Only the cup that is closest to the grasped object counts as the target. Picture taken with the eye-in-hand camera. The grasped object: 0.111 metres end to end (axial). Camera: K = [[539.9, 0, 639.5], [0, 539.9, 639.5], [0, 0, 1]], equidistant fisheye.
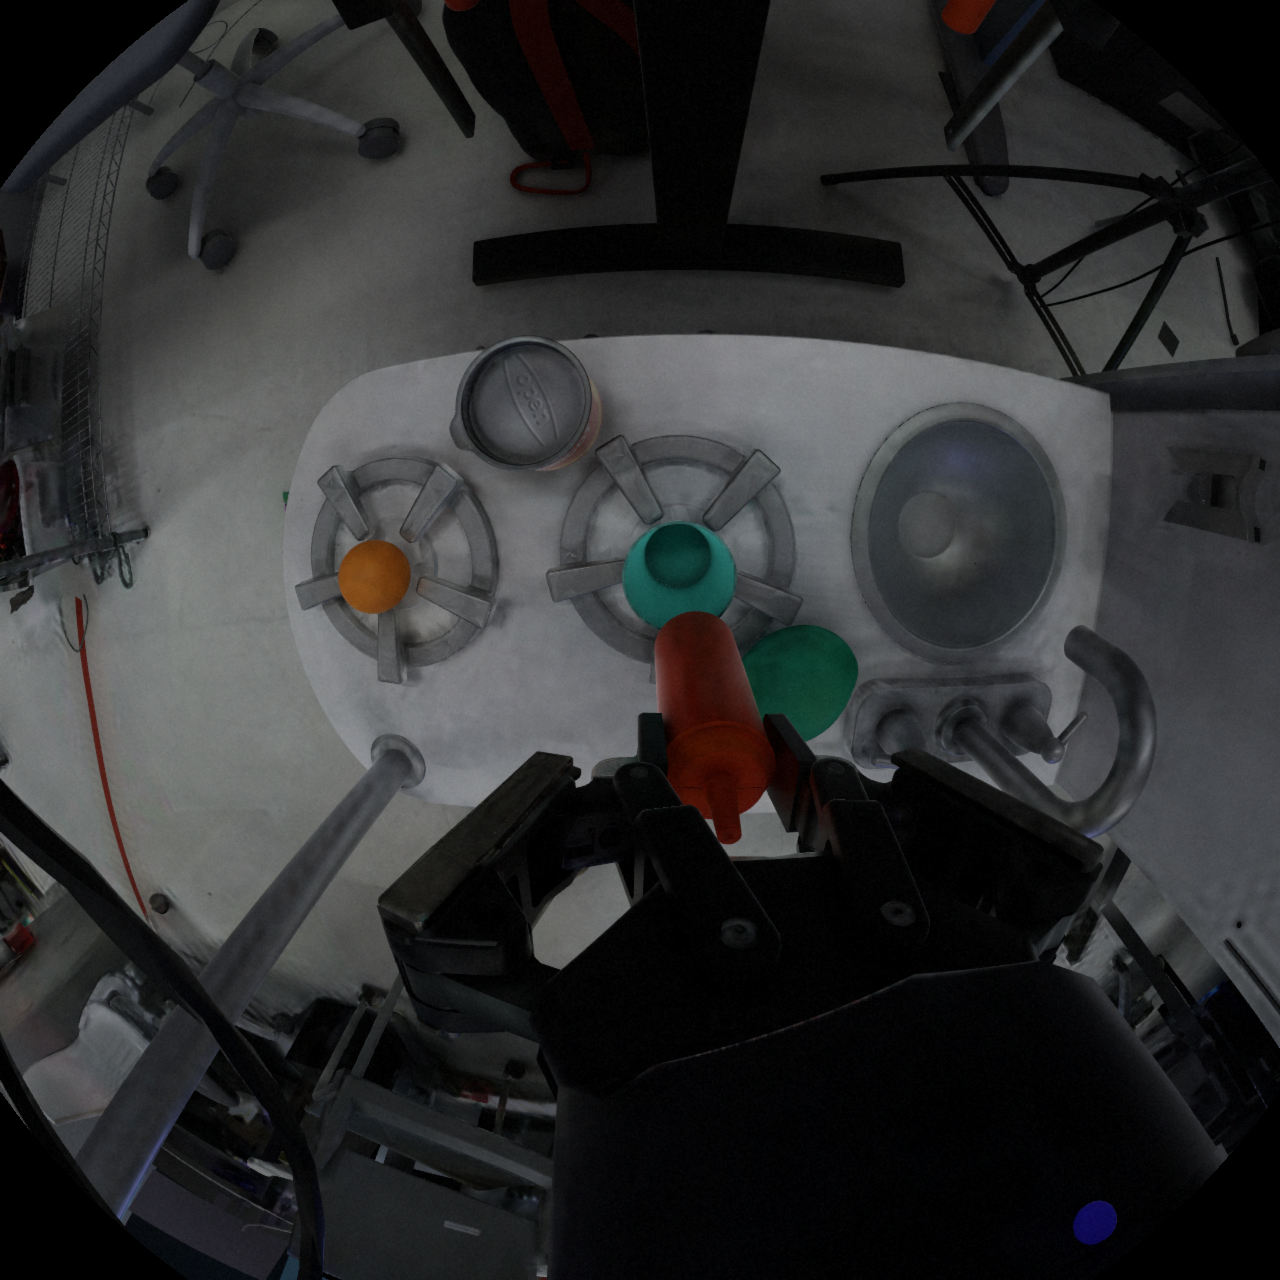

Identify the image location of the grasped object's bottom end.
(694, 647)

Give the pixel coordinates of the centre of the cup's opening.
(679, 578)

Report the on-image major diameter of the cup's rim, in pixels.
110

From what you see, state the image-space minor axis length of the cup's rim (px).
106

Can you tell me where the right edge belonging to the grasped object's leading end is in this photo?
(734, 647)

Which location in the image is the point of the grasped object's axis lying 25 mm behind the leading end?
(700, 675)

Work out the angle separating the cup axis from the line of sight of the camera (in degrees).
11

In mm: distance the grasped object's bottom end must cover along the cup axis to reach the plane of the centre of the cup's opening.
Hard to tell when looking along the axis: about 0 to 8 mm. A look from the side would settle it.

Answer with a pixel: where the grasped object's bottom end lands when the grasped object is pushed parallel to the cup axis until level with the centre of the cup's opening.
(694, 646)

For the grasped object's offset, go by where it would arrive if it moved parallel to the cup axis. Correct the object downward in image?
No

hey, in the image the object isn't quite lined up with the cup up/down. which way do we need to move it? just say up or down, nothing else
up

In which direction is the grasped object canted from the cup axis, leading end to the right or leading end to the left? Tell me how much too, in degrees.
3 degrees left

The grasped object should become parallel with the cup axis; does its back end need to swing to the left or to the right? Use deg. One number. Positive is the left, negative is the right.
3

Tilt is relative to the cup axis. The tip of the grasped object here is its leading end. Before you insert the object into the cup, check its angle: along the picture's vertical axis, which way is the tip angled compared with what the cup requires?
Up

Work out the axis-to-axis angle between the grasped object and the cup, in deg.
7

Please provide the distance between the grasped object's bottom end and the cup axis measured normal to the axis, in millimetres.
30.4
